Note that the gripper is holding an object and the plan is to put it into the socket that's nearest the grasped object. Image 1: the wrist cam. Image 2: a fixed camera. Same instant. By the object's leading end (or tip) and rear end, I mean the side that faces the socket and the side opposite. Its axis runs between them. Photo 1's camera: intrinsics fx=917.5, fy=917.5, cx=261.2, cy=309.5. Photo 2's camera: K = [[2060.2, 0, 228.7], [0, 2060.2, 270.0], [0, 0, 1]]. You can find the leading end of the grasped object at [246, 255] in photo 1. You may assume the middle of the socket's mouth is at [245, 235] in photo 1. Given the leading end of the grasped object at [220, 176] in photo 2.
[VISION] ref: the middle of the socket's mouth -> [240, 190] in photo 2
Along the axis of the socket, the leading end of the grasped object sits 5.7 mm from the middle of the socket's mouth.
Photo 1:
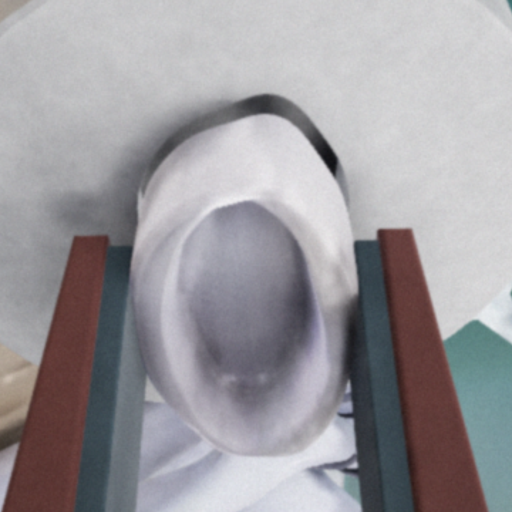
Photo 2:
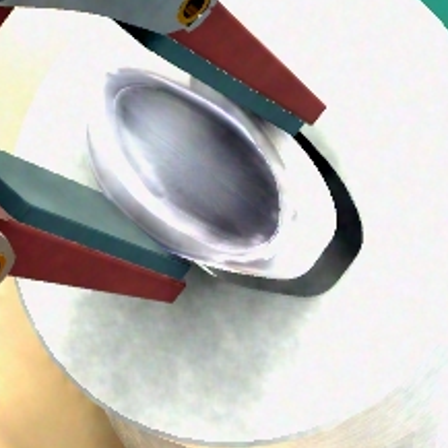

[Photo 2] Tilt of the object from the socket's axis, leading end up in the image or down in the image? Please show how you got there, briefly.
Leading end at [220, 176]
10 mm back along its center line: [196, 164]
If it were straight, that would be at [200, 161]
The difference has a component of 2.1 px down in the image
At about 5.83 px/mm, that's 2.1 / 5.83 = 0.4 mm
Its rear end leans asin(0.4 / 10) = 2° that way, so its leading end points up in the image
Answer: up
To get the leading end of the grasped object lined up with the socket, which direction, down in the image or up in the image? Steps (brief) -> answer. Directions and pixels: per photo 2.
Leading end at [220, 176], socket at [240, 190]
Gap along the axis ≈ 5.7 mm
Pushed straight in, it lands at [231, 184]
Its miss has a component of 6.3 px up in the image
Scale that way ≈ 5.61 px/mm
Offset = 6.3 / 5.61 = 1.1 mm
Answer: down
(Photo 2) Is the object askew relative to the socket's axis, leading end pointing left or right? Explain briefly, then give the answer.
Leading end at [220, 176]
10 mm back along its center line: [196, 164]
If it were straight, that would be at [200, 161]
The difference has a component of 4.6 px left
At about 5.71 px/mm, that's 4.6 / 5.71 = 0.8 mm
Its rear end leans asin(0.8 / 10) = 5° that way, so its leading end points right
Answer: right
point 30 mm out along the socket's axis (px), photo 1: [265, 412]
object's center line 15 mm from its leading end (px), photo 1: [246, 340]
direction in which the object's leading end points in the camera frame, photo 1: [-0.01, -0.75, 0.66]
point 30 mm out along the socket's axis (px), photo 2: [181, 144]
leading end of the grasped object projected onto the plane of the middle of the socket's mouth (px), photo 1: [242, 225]
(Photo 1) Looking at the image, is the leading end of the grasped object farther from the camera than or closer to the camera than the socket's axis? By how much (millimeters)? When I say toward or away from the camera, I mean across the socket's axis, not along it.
closer, 2.0 mm
